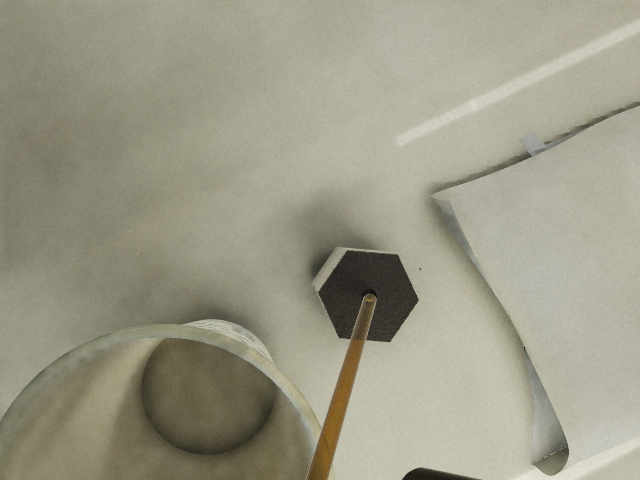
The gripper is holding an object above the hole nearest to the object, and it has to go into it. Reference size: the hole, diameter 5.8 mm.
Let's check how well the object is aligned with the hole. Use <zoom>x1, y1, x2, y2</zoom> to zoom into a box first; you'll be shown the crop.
<zoom>320, 270, 420, 370</zoom>
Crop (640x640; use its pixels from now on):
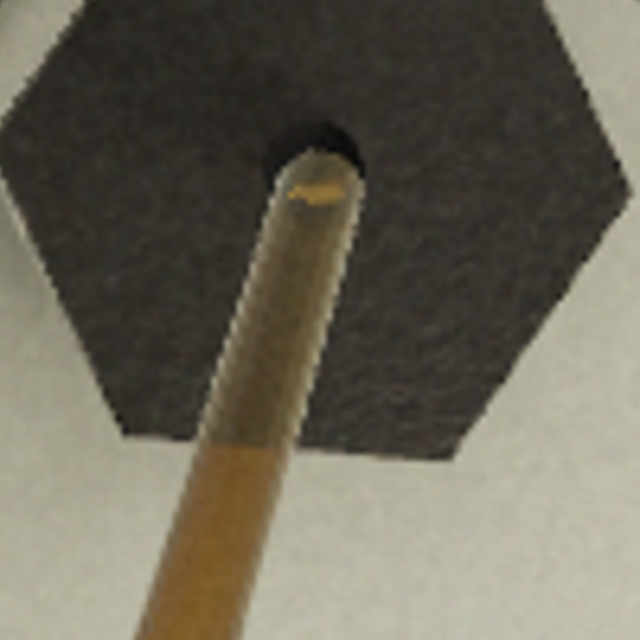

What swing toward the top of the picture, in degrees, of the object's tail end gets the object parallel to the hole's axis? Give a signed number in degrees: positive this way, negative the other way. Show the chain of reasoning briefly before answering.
Leading end at (322, 184)
30 mm back along its center line: (247, 436)
If it were straight, that would be at (408, 250)
The difference has a component of 192.5 px toward the bottom of the picture
At about 20.22 px/mm, that's 192.5 / 20.22 = 9.5 mm
Its tail end leans asin(9.5 / 30) = 18° that way, so its leading end points toward the top of the picture
Final answer: 18

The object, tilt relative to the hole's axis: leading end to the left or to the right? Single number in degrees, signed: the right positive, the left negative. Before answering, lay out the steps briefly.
Leading end at (322, 184)
30 mm back along its center line: (247, 436)
If it were straight, that would be at (408, 250)
The difference has a component of 153.6 px to the left
At about 20.12 px/mm, that's 153.6 / 20.12 = 7.6 mm
Its tail end leans asin(7.6 / 30) = 15° that way, so its leading end points to the right
Final answer: 15

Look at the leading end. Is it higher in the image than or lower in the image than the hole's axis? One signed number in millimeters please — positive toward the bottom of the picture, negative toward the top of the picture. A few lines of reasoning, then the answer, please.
Leading end at (322, 184), hole at (312, 169)
Gap along the axis ≈ 3.9 mm
Pushed straight in, it lands at (312, 176)
Its miss has a component of 7.3 px toward the bottom of the picture
Scale that way ≈ 17.36 px/mm
Offset = 7.3 / 17.36 = 0.4 mm
Final answer: 0.4
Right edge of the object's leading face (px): (364, 188)
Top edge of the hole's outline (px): (312, 118)
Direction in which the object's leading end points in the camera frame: [0.20, -0.33, 0.92]
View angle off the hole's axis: 10 degrees
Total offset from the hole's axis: 0.4 mm
